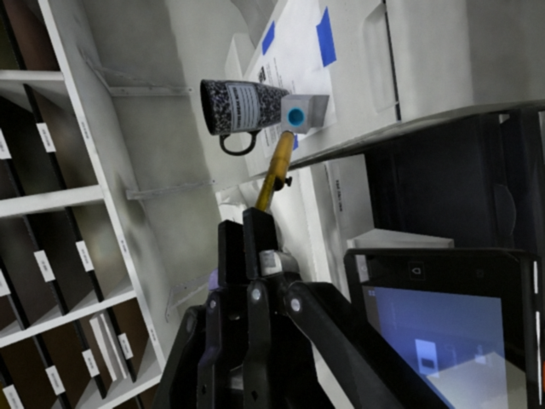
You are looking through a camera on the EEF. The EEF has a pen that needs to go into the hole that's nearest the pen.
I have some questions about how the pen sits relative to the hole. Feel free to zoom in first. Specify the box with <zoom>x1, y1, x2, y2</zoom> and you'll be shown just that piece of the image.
<zoom>230, 80, 330, 180</zoom>
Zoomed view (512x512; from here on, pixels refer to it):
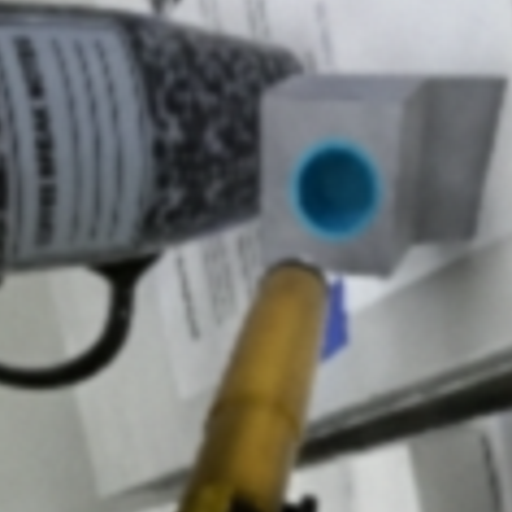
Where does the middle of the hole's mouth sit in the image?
[335, 191]
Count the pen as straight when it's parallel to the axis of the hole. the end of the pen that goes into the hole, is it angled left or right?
left
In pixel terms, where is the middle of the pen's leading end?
[302, 266]
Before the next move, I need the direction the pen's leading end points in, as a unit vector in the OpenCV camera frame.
[0.18, -0.66, 0.73]
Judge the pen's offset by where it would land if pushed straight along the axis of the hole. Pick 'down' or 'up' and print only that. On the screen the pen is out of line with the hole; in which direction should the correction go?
up
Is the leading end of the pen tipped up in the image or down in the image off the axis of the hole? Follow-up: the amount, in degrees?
Up, 1 degree
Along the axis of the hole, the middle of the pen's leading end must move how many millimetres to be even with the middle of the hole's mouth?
Hard to tell at this size: probably 21 to 51 mm. A closer look would help.
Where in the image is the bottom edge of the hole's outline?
[332, 232]
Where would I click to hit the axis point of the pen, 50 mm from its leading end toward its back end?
[278, 348]
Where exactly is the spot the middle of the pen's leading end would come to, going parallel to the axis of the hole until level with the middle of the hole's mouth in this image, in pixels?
[330, 235]
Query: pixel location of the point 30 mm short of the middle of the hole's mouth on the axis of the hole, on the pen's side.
[304, 223]
